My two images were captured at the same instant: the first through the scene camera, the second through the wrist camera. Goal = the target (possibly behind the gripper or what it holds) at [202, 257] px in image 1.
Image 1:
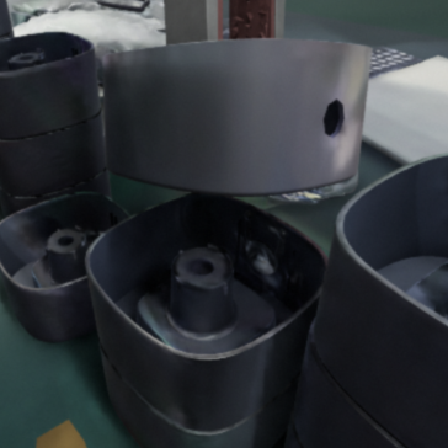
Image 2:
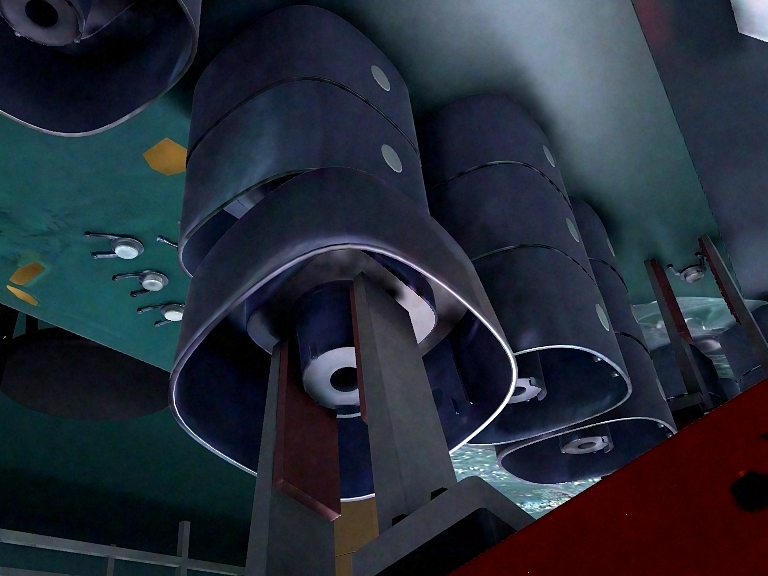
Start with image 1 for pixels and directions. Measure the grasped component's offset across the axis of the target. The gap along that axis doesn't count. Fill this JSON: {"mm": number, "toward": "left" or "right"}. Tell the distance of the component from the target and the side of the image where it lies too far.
{"mm": 7, "toward": "right"}
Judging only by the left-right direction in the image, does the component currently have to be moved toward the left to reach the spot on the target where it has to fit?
Yes
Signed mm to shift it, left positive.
7 mm
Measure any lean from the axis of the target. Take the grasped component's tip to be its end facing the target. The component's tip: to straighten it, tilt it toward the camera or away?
Away, by 21°.
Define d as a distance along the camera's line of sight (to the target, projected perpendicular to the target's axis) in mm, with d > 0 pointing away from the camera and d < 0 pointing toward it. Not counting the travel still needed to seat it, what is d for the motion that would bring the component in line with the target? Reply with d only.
-18
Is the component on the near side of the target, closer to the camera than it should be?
No
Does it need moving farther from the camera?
No.
